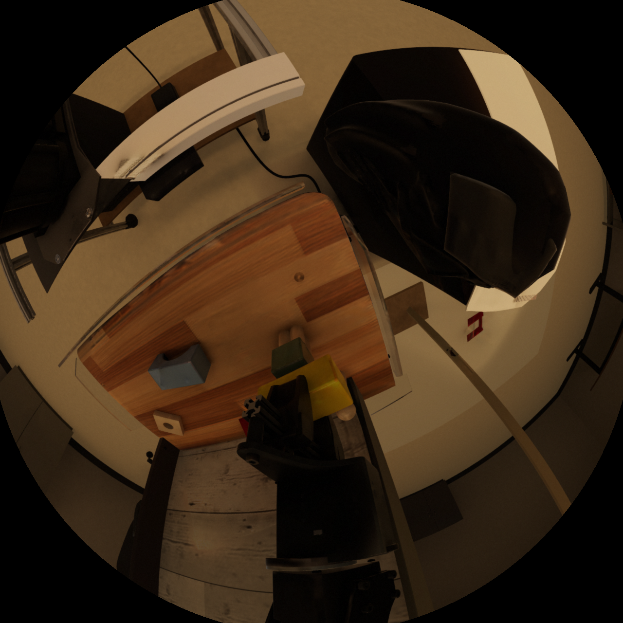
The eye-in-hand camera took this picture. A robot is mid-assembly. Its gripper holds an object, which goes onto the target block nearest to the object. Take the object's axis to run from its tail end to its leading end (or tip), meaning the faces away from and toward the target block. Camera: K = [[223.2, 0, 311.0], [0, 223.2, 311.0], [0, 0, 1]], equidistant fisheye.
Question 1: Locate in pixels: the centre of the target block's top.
x=295, y=377
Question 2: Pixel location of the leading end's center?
x=301, y=383
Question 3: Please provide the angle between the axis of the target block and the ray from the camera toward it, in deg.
44°
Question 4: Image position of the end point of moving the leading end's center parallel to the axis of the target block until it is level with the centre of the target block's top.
x=300, y=376
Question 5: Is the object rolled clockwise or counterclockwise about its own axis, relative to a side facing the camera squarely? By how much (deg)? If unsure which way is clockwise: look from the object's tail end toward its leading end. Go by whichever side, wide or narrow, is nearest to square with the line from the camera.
counterclockwise, 23°
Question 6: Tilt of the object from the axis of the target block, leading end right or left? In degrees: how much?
left, 1°
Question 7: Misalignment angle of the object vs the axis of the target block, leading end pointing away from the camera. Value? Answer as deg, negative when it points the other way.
3
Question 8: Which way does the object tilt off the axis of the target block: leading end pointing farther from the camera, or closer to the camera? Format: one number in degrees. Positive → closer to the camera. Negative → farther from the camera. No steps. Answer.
-3
